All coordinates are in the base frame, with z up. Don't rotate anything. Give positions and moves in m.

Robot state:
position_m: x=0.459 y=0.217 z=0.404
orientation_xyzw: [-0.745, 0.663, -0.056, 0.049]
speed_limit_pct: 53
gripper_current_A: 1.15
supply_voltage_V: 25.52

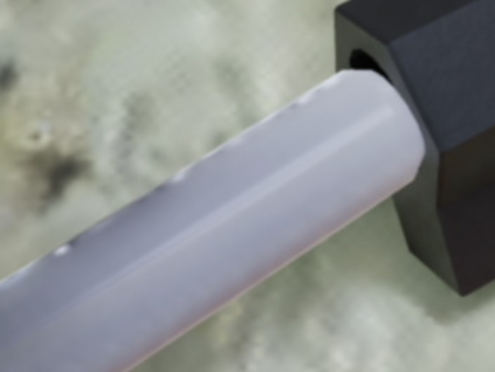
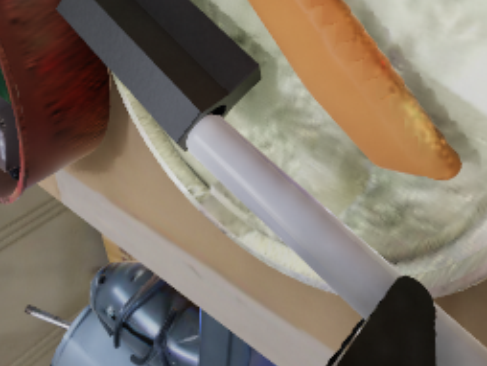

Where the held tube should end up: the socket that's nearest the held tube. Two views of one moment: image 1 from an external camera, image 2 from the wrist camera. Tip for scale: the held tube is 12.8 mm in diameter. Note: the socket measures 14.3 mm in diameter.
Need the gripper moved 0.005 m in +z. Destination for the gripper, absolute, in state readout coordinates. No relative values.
x=0.459 y=0.217 z=0.409
